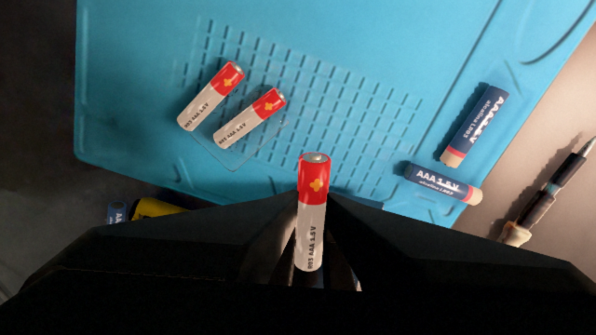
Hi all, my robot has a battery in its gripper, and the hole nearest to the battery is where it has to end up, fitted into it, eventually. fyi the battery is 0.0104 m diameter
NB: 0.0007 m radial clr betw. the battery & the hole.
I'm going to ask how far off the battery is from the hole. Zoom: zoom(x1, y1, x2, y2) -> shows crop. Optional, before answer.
zoom(220, 170, 360, 310)
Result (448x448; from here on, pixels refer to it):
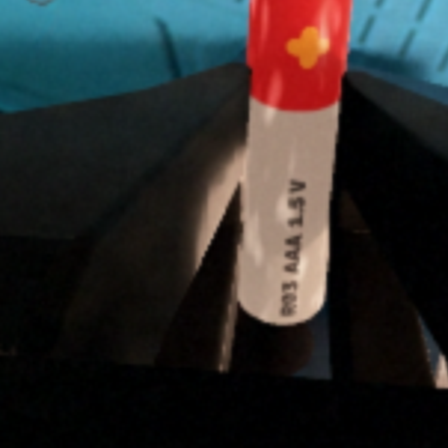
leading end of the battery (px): (280, 295)
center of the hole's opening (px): (263, 341)
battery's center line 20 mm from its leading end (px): (290, 153)
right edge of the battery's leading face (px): (324, 299)
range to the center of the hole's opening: 11.7 cm
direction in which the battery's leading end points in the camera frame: [-0.04, 0.91, 0.41]
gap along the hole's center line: 3 mm
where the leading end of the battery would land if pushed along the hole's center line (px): (278, 313)
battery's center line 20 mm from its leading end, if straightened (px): (289, 153)
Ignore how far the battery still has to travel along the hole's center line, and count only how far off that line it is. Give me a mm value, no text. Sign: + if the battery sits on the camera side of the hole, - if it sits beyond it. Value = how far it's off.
-5
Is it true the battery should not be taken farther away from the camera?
Yes
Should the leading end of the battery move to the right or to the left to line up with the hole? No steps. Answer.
left
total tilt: 0°
